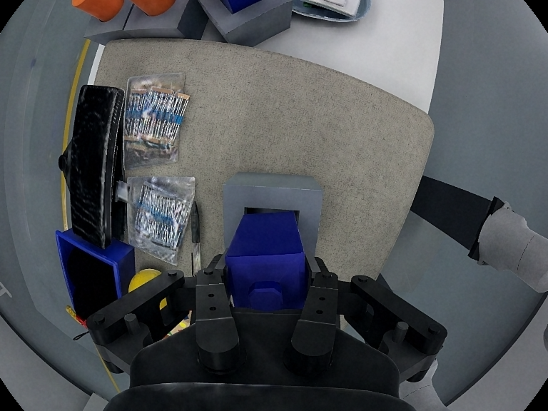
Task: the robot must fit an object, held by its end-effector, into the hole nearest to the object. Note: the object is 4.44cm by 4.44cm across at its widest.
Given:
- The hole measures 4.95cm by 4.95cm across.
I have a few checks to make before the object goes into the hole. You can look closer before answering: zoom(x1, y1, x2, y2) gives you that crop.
zoom(170, 150, 340, 320)
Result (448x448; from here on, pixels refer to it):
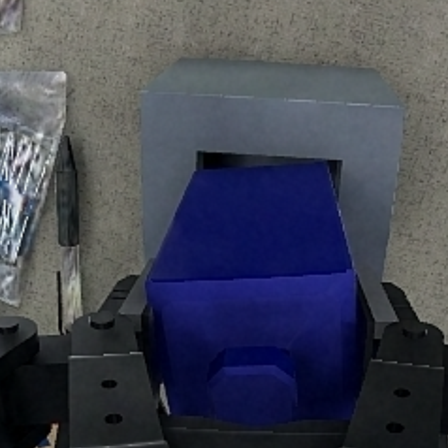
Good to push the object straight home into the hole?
Not yet. Roll the object 7° clockwise, as seen from its rear end. Then slide it straight in.
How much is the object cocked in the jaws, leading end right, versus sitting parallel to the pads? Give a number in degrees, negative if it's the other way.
1
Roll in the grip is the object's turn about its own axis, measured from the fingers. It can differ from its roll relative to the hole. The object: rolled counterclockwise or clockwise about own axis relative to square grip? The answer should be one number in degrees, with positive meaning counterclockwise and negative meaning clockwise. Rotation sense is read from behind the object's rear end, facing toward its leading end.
6
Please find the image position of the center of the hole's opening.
(265, 222)
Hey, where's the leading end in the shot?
(264, 227)
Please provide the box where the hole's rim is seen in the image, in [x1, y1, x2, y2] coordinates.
[195, 150, 342, 286]
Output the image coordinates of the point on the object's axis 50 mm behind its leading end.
(260, 301)
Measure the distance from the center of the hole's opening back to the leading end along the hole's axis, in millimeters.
5.7 mm
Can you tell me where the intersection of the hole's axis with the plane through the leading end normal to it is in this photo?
(264, 228)
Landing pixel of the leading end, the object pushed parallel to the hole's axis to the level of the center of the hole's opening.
(265, 220)
